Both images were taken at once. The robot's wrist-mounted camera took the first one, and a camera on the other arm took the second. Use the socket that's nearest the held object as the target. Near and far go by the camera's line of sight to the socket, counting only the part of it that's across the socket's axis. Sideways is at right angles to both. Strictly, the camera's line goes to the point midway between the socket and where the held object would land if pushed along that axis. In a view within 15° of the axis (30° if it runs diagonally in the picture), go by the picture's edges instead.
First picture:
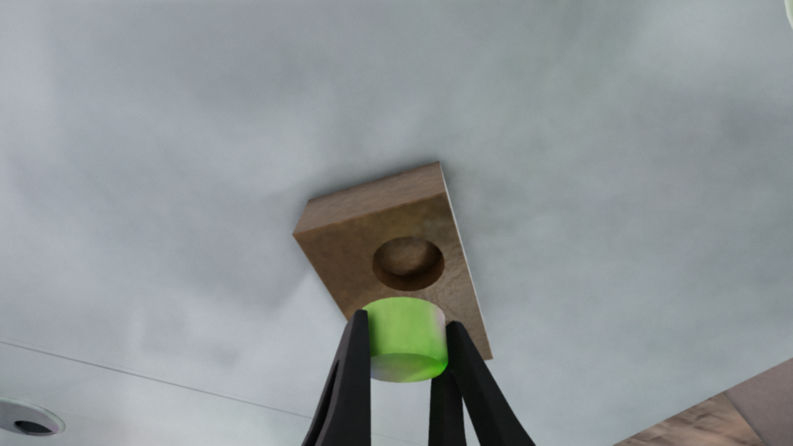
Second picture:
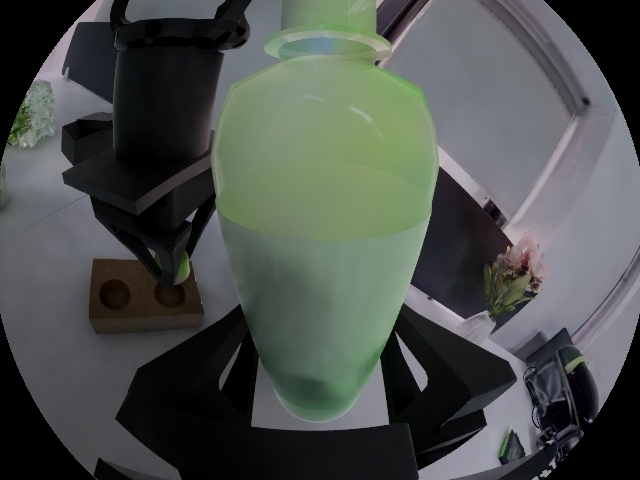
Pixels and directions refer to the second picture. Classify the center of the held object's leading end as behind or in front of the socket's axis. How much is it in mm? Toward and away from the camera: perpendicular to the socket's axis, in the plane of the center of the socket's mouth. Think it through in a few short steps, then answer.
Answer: The second picture: leading end at [172, 270], socket at [169, 292]
The first picture: leading end at [401, 319], socket at [408, 265]
Let g be the gap along the axis, d the offset away from the second picture's camera, and s the offset to the right in the second picture
s ≈ 0.3 mm
In the second picture it looks 18.3 mm out along the axis: 0.57 g + 0.82 d = 18.3
In the first picture it looks -2.8 mm across the axis (right is positive): -1.0 d - 0.05 s = -2.8
Solving: g = 28.1 mm, d = 2.8 mm
Answer: 2.8 mm behind
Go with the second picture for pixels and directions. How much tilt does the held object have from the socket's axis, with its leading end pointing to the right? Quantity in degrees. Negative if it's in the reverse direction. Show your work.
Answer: Leading end at [172, 270]
10 mm back along its center line: [171, 262]
If it were straight, that would be at [173, 262]
The difference has a component of 2.6 px to the left
At about 1.18 px/mm, that's 2.6 / 1.18 = 2.2 mm
Its tail end leans asin(2.2 / 10) = 13° that way, so its leading end points to the right
Answer: +13
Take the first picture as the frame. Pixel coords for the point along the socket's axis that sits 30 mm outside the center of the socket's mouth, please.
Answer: [409, 323]
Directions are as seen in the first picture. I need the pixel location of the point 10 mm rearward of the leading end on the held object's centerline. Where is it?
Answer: [401, 347]
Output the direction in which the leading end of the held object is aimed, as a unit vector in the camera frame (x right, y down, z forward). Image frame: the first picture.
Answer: [0.01, -0.73, 0.68]
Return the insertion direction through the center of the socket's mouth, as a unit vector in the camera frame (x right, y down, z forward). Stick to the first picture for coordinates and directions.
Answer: [0.02, -0.56, 0.83]
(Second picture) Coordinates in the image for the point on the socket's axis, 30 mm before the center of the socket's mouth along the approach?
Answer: [172, 271]
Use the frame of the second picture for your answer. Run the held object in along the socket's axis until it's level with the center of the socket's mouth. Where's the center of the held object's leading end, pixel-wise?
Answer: [170, 290]
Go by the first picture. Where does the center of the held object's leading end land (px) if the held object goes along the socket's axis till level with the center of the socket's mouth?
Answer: [401, 265]
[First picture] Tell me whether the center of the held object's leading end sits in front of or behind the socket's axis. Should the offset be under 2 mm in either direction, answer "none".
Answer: none
